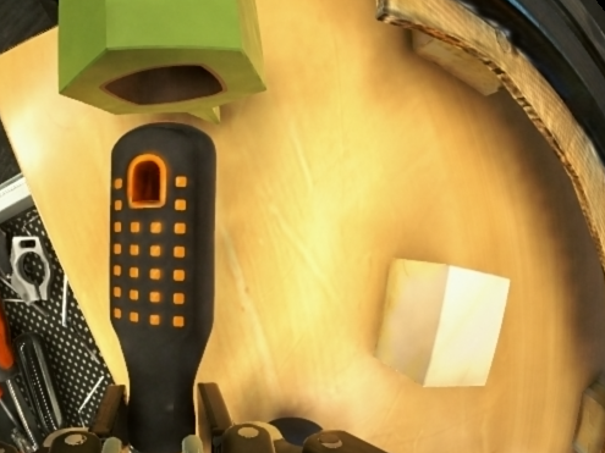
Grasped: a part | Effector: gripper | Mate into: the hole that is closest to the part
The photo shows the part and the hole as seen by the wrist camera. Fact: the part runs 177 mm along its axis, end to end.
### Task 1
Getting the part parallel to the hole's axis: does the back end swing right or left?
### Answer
Right
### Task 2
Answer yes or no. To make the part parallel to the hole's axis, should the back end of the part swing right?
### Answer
Yes
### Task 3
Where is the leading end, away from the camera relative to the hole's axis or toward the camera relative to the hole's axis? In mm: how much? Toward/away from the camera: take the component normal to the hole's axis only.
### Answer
Toward, 3 mm
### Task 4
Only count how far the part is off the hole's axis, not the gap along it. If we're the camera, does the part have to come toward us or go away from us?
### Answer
away from us
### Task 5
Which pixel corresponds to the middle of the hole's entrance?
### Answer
(165, 87)
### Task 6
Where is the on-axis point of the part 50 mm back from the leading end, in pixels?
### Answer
(165, 285)
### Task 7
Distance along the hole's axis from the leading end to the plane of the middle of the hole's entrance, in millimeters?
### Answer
13 mm
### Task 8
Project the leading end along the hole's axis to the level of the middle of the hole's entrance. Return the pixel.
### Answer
(163, 84)
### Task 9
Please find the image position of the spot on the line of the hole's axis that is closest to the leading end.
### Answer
(167, 125)
